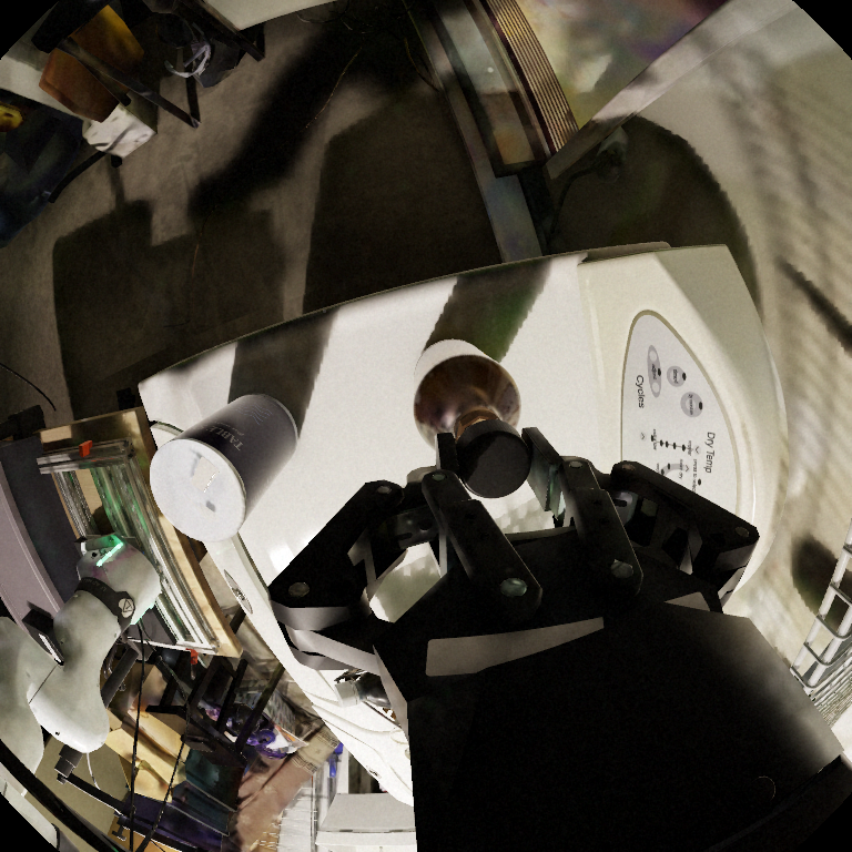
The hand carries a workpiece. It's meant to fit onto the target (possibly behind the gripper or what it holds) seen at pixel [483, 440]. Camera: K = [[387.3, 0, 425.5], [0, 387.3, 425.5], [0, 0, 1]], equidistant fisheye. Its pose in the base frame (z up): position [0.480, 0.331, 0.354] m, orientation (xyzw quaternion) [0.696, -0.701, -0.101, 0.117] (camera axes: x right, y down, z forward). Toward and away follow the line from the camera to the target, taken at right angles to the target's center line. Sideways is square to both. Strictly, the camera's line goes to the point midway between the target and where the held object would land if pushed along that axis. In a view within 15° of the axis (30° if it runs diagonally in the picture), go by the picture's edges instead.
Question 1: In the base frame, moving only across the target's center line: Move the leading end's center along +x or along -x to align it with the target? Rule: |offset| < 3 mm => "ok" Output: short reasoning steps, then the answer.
Move right ≈ 0.0 mm, along [0.45, -0.89, 0.00]
Move to the far side ≈ 2.5 mm, along [-0.89, -0.45, 0.00]
x: 0.0 × 0.45 + 2.5 × -0.89 = -2.2 mm
Answer: ok

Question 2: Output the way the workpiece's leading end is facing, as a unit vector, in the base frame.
[0.02, 0.01, -1.00]

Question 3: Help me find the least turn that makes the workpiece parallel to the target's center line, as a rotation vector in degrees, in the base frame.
[0, 1, 0]

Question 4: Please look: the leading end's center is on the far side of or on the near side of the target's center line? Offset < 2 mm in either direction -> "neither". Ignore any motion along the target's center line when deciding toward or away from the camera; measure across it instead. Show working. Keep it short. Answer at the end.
Leading end at (489, 452), target at (483, 440)
Gap along the axis ≈ 22.5 mm
Pushed straight on, it lands at (481, 435)
Its miss has a component of 4.7 px to the near side
Scale that way ≈ 1.88 px/mm
Offset = 4.7 / 1.88 = 2.5 mm
Answer: Near side
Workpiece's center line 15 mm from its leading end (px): (496, 467)
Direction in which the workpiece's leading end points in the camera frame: [-0.03, -0.33, 0.94]
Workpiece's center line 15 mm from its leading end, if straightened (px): (495, 466)
